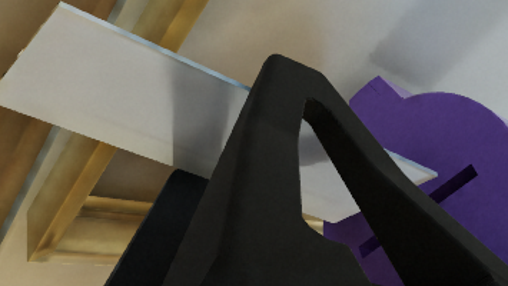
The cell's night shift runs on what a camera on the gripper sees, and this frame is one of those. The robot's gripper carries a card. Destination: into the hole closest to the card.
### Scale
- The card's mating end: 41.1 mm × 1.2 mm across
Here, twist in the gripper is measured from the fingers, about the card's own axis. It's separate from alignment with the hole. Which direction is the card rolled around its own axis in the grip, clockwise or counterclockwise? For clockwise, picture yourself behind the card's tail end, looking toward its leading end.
Clockwise

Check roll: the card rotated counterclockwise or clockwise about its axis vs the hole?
Clockwise

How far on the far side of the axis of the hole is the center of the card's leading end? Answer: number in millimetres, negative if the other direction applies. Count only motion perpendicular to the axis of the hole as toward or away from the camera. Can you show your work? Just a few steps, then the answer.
Leading end at (382, 200), hole at (415, 212)
Gap along the axis ≈ 14.4 mm
Pushed straight in, it lands at (413, 210)
Its miss has a component of 2.0 px farther from the camera
Scale that way ≈ 2.89 px/mm
Offset = 2.0 / 2.89 = 0.7 mm
Answer: 0.7

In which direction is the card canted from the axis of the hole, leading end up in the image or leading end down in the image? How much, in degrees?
Down, 2°

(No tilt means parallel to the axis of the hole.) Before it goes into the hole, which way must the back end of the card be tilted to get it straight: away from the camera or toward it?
The back end must be tilted 11° toward the camera.

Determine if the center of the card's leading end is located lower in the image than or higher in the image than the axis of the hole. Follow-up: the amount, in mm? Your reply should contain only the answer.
Higher, 0.5 mm

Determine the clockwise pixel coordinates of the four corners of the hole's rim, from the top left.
(358, 246), (471, 163), (478, 175), (362, 259)

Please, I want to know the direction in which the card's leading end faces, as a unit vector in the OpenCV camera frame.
[0.76, 0.43, 0.49]
